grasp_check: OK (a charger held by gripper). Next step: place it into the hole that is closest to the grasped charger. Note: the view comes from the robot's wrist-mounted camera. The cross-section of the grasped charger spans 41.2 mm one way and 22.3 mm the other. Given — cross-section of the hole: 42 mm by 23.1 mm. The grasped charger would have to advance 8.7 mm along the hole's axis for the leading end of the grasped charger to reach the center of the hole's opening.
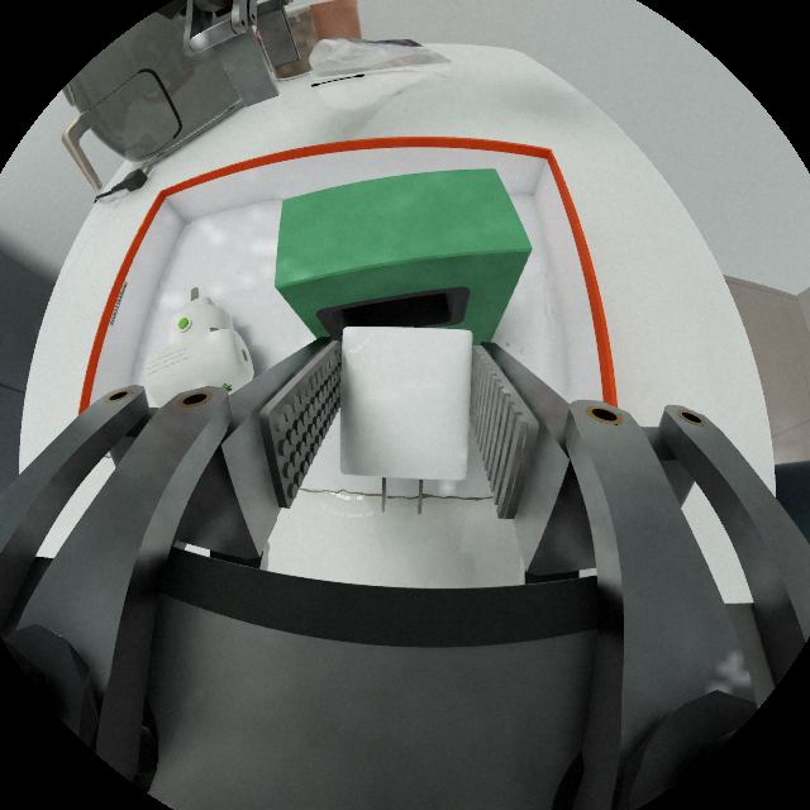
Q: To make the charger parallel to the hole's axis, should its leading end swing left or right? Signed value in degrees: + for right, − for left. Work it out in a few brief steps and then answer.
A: Leading end at (408, 332)
50 mm back along its center line: (403, 477)
If it were straight, that would be at (430, 482)
The difference has a component of 27.7 px left
At about 3.05 px/mm, that's 27.7 / 3.05 = 9.1 mm
Its back end leans asin(9.1 / 50) = 10° that way, so its leading end points right
Final answer: -10
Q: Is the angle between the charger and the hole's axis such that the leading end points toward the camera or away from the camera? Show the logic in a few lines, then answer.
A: If it were straight, the charger would be seen about 65° from end-on
It's seen about 80° from end-on
Its back end leans 80 - 65 = 15° away from the camera, so its leading end points toward the camera
Final answer: toward
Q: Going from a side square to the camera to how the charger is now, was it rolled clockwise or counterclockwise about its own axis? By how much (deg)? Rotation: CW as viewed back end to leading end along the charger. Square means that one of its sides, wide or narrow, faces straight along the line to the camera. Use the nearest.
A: counterclockwise, 3°
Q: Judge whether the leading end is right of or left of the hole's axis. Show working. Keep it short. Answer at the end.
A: Leading end at (408, 332), hole at (395, 316)
Gap along the axis ≈ 8.7 mm
Pushed straight in, it lands at (405, 310)
Its miss has a component of 10.5 px right
Scale that way ≈ 2.82 px/mm
Offset = 10.5 / 2.82 = 3.7 mm
Final answer: right
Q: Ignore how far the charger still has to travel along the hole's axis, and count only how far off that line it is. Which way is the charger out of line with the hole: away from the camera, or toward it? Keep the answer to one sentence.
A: It is out of line toward the camera.
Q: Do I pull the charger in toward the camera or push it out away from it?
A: Push it out away from the camera, 3.3 mm.
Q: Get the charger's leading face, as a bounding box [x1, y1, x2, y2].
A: [341, 325, 474, 339]
